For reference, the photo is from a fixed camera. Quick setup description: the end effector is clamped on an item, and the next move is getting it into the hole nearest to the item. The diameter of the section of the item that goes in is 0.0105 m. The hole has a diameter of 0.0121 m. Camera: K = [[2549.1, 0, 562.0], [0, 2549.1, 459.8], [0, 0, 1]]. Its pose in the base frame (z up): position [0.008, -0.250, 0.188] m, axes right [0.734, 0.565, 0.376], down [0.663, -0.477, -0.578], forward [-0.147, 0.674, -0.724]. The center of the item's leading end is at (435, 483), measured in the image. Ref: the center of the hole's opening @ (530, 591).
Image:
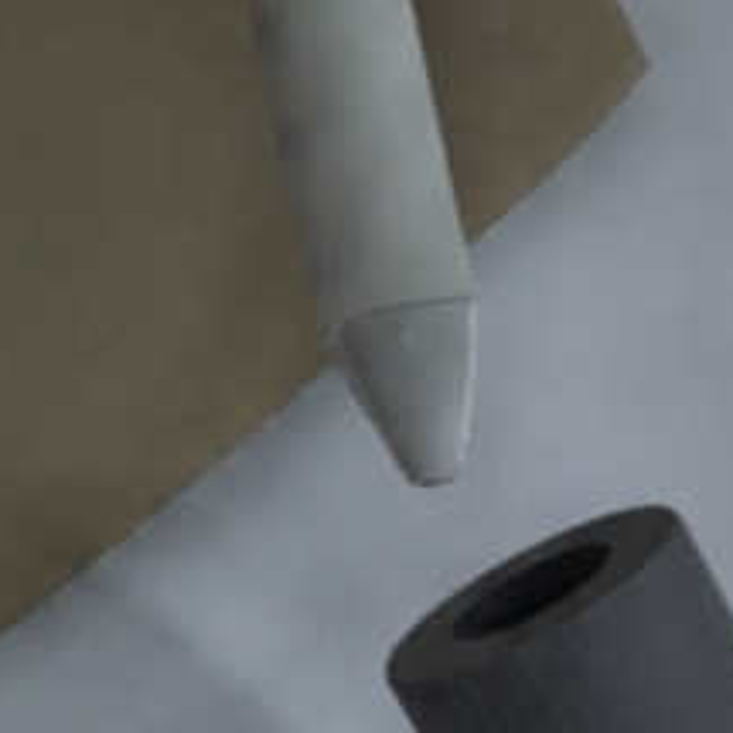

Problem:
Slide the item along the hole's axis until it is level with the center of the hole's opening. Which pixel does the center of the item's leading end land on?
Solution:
(505, 610)
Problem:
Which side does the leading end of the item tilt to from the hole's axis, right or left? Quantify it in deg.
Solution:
17 deg left
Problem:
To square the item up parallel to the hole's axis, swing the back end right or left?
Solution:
left
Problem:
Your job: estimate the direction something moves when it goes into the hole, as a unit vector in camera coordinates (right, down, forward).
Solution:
[0.47, 0.86, 0.21]
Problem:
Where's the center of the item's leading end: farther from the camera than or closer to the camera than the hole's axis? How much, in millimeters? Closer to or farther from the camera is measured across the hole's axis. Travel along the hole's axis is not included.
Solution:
1.2 mm closer
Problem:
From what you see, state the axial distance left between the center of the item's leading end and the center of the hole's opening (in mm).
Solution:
9.7
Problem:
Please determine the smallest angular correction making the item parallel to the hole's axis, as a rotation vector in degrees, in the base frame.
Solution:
[11, 1, 21]
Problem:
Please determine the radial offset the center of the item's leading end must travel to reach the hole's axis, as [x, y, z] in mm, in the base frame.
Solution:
[0.2, 2.3, 0.4]
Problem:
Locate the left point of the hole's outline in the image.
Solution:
(450, 636)
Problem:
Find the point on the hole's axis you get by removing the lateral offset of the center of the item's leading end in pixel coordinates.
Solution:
(460, 465)
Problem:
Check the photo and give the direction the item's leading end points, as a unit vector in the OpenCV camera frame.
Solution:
[0.22, 0.97, -0.08]
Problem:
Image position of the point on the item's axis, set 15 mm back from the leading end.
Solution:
(385, 260)
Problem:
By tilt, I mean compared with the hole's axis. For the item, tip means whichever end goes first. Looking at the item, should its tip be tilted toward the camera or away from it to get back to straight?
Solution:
away
